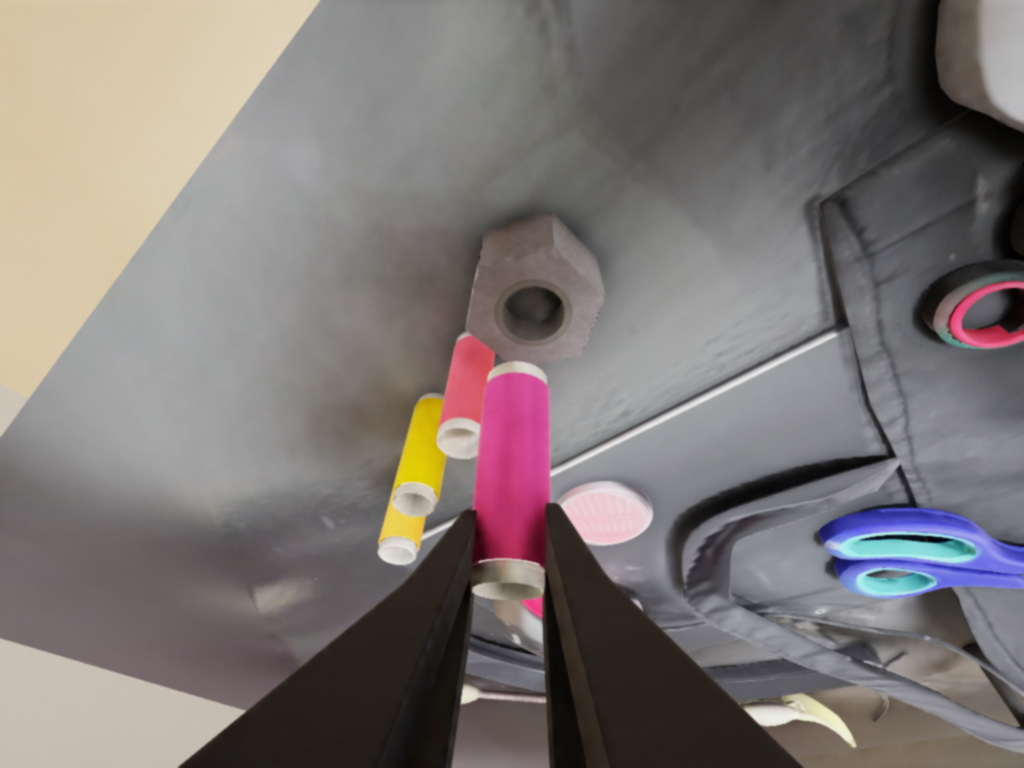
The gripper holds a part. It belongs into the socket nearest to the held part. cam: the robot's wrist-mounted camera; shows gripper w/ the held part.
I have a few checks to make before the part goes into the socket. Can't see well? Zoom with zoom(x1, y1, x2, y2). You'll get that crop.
zoom(220, 190, 650, 620)
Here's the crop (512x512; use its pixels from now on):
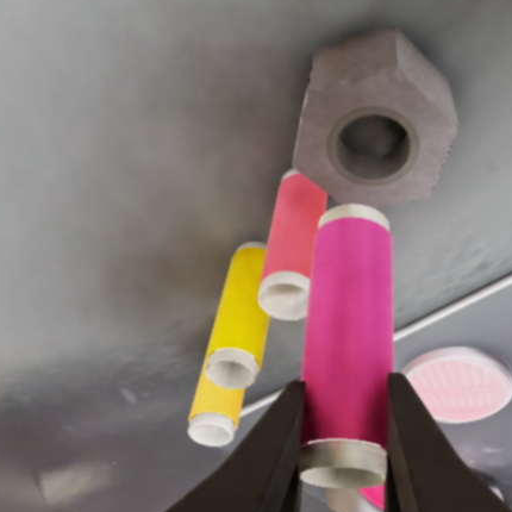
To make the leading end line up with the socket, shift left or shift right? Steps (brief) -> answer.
Leading end at (353, 225), socket at (372, 148)
Gap along the axis ≈ 32.6 mm
Pushed straight in, it lands at (356, 152)
Its miss has a component of 16.8 px left
Scale that way ≈ 3.53 px/mm
Offset = 16.8 / 3.53 = 4.8 mm
Answer: Right
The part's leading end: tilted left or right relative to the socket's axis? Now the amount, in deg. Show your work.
Leading end at (353, 225)
50 mm back along its center line: (344, 436)
If it were straight, that would be at (348, 409)
The difference has a component of 4.9 px left
At about 5.54 px/mm, that's 4.9 / 5.54 = 0.9 mm
Its rear end leans asin(0.9 / 50) = 1° that way, so its leading end points right
Answer: Right, 1 degree
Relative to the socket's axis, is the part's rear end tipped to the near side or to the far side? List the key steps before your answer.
If it were straight, the part would be seen about 40° from end-on
It's seen about 53° from end-on
Its rear end leans 53 - 40 = 13° to the far side, so its leading end points to the near side
Answer: Far side
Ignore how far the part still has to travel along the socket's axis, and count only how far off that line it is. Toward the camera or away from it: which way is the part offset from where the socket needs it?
Away
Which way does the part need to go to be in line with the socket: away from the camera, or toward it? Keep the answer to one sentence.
It needs to go toward the camera.
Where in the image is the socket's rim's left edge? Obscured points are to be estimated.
(335, 148)
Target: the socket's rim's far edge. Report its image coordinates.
(372, 179)
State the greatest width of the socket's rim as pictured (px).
75 px
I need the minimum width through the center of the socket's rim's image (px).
64 px
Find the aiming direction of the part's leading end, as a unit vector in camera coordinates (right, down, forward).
[0.04, -0.80, 0.60]
